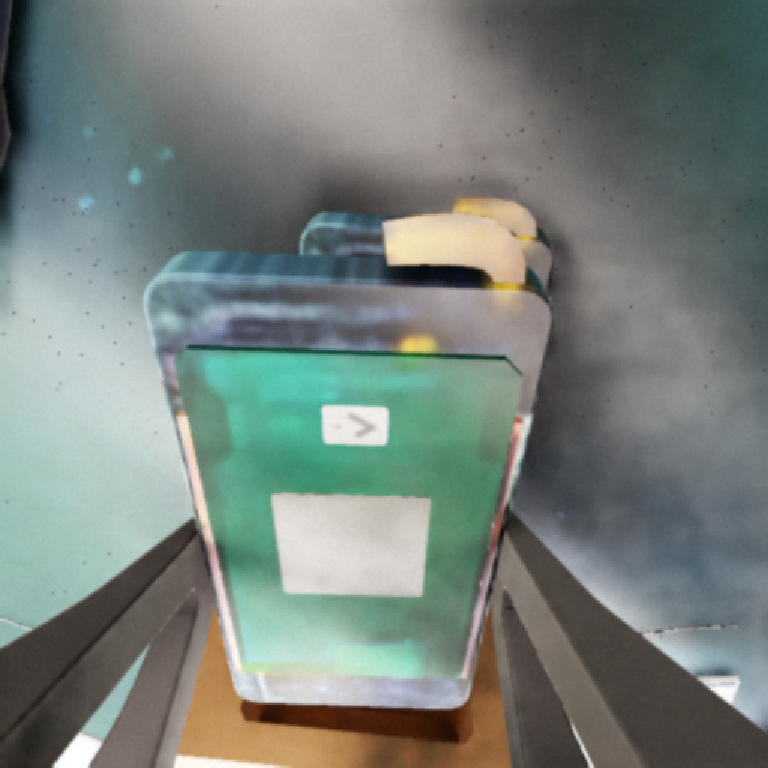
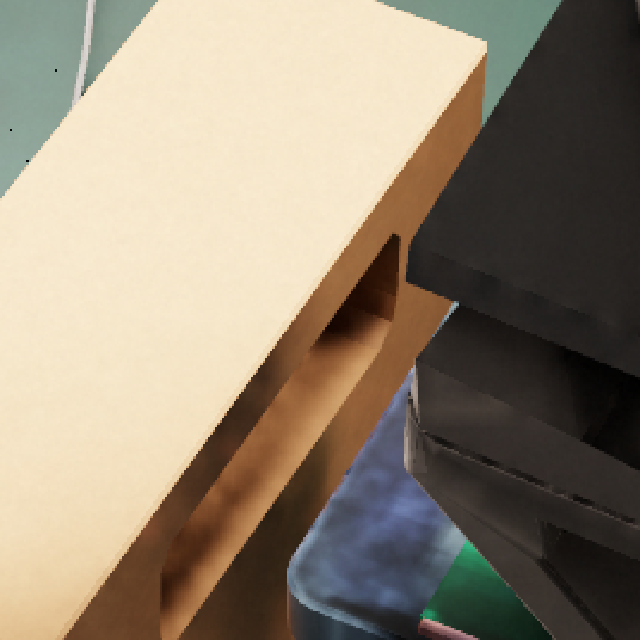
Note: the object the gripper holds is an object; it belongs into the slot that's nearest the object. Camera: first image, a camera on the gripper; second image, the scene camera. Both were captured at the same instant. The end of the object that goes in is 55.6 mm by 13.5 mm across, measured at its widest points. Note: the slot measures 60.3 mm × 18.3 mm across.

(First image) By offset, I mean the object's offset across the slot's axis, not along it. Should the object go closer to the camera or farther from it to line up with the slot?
Farther
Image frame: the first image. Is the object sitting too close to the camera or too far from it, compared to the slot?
Too close
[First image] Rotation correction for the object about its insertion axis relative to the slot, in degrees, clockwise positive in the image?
+3
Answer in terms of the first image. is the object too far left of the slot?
yes
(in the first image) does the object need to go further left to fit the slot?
no
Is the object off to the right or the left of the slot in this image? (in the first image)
The left
